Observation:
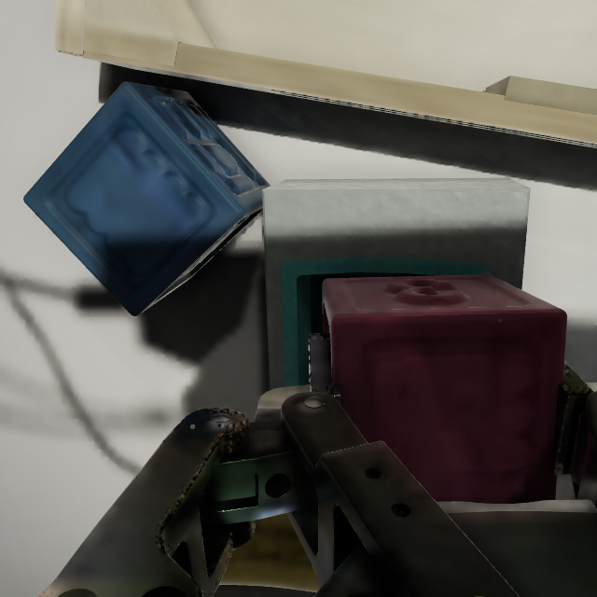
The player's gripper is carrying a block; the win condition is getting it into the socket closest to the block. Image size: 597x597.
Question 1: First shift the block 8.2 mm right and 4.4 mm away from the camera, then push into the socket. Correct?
No. That move goes the wrong way. Swing the block's tail end 10° left and 5° away from the camera, pivoting on its leading end. Shift the block 8.2 mm left and 4.4 mm away from the camera. Then push it straight in.
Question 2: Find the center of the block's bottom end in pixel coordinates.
[405, 357]
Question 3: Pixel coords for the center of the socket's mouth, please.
[380, 356]
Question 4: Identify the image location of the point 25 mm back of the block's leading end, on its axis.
[422, 383]
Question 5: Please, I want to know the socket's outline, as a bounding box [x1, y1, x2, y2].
[296, 271, 472, 439]
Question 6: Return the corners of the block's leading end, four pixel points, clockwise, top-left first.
[321, 277], [491, 273], [485, 433], [324, 437]
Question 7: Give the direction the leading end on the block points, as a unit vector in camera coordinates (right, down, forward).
[0.00, -0.19, 0.98]
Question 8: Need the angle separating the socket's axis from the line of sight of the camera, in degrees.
22
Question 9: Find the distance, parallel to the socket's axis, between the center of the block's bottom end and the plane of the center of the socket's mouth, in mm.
10.5 mm
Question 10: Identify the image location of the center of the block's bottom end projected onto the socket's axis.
[379, 368]
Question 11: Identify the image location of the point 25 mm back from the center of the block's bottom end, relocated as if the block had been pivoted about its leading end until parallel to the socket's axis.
[406, 390]
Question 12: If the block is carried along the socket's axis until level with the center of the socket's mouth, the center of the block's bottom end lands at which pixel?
[405, 346]
